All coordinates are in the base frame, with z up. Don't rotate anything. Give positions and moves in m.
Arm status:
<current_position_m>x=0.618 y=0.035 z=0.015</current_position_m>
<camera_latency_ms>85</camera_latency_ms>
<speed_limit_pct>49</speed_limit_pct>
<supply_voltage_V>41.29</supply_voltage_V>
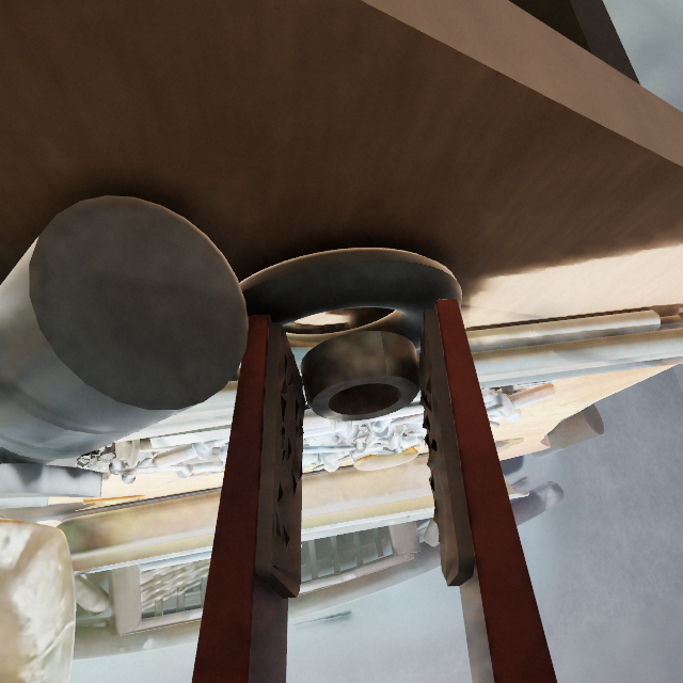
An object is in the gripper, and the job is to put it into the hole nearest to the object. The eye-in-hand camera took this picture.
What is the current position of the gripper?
x=0.618 y=0.035 z=0.015

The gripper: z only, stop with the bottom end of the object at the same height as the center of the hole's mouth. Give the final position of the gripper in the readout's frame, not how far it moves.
x=0.618 y=0.035 z=0.010
